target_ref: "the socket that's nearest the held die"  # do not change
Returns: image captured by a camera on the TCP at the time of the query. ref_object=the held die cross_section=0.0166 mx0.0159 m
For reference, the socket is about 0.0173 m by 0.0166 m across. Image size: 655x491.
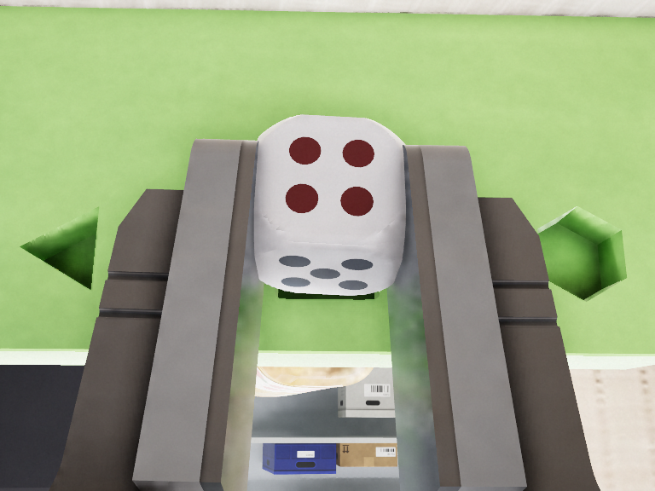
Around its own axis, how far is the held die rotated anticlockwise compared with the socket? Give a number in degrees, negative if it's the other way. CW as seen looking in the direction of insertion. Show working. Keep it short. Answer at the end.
Across its leading end, its midline runs from [261, 234] to [390, 241]
Matched to the socket, that would run from [261, 237] to [390, 238]
So it's rolled about 2° clockwise
=> -2

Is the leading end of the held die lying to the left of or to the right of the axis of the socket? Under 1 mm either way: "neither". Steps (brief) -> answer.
Leading end at [326, 237], socket at [327, 250]
Gap along the axis ≈ 24.9 mm
Pushed straight in, it lands at [323, 278]
Its miss has a component of 4.3 px to the left
Scale that way ≈ 6.05 px/mm
Offset = 4.3 / 6.05 = 0.7 mm
=> neither

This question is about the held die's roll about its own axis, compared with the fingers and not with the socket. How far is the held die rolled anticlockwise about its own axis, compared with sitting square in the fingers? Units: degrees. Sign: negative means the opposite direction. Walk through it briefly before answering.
Across its leading end, its midline runs from [261, 234] to [390, 241]
Square in the fingers, that would run from [261, 236] to [390, 239]
So it's rolled about 2° clockwise
=> -2

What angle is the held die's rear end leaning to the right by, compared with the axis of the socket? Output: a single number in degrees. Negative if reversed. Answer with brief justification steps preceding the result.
Leading end at [326, 237]
10 mm back along its center line: [328, 203]
If it were straight, that would be at [328, 214]
The difference has a component of 0.7 px to the right
At about 8.77 px/mm, that's 0.7 / 8.77 = 0.1 mm
Its rear end leans asin(0.1 / 10) = 1° that way, so its leading end points to the left
=> 1

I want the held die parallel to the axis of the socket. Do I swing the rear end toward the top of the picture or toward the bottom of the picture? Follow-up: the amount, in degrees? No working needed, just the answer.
Down, 8°

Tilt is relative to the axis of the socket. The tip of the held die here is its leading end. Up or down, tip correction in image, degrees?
Up 8°

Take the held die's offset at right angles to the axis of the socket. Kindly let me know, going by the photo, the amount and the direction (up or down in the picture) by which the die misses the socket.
Down, 4.8 mm
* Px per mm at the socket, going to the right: 6.0
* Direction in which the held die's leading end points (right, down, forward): [-0.03, 0.38, 0.92]
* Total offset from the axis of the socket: 4.8 mm
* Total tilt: 8°
